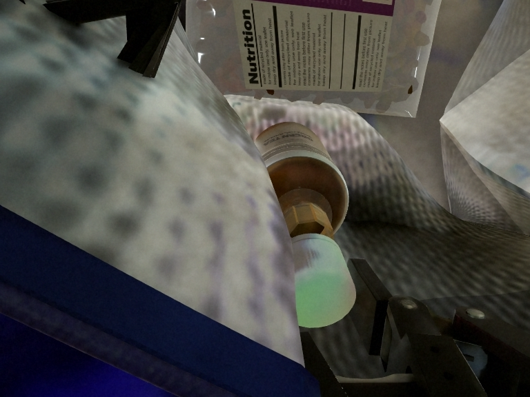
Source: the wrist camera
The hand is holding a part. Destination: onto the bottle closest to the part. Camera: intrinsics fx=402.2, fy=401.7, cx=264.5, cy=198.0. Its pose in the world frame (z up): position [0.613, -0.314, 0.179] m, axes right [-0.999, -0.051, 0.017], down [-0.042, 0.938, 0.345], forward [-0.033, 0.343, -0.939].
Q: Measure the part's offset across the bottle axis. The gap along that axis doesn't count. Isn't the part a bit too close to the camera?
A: Yes
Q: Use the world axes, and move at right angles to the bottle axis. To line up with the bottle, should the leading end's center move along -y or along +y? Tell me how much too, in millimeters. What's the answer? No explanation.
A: 2.1 mm +y
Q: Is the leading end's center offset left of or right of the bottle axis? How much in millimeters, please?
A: 3.3 mm left
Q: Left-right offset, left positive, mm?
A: 3.3 mm
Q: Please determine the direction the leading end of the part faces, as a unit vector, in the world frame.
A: [0.04, -0.20, -0.98]
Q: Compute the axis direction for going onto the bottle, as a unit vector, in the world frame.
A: [0.00, 0.00, -1.00]
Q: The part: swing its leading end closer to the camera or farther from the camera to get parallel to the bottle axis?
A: Farther
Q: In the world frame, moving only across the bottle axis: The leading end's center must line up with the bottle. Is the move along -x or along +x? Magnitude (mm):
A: 4.1 mm -x
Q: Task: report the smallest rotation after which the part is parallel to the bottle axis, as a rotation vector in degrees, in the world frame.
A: [12, 2, 0]
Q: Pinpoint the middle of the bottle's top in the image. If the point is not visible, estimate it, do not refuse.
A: [309, 242]
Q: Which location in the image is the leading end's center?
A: [307, 261]
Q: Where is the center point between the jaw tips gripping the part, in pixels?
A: [309, 279]
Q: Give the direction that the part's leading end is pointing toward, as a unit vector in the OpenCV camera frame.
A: [-0.04, -0.53, 0.85]
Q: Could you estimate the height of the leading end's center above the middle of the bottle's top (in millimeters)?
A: 23.2
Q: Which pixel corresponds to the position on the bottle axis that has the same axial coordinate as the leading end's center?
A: [316, 266]
